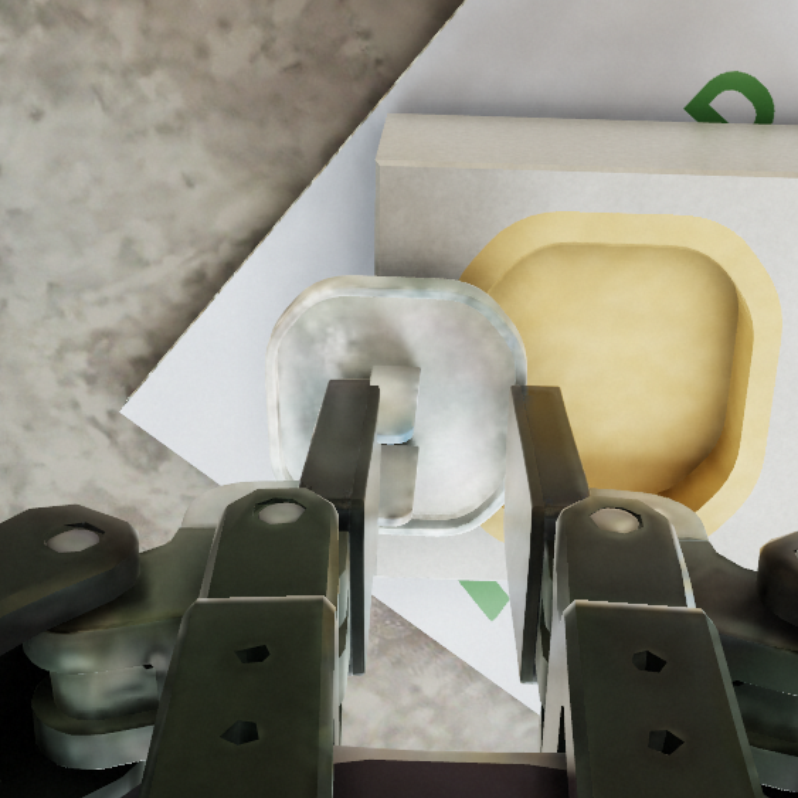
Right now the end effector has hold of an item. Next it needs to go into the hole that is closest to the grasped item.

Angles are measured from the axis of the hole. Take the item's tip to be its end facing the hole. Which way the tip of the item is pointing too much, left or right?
It points too much to the right.
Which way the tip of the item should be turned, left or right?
It should be turned to the left.
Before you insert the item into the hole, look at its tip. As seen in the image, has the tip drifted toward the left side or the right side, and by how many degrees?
The right side, 2 degrees
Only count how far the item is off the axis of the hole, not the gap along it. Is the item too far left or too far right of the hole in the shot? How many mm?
Left, 29.2 mm
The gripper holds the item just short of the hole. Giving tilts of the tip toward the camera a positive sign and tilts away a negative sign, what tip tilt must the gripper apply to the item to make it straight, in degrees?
-8°
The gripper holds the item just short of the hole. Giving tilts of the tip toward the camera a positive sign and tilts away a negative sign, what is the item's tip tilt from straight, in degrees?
+8°
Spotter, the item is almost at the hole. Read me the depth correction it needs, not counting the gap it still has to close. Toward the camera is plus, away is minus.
-5.6 mm
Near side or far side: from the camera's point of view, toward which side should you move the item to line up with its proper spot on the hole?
Far side
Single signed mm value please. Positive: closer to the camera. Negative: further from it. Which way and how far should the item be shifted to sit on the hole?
-5.6
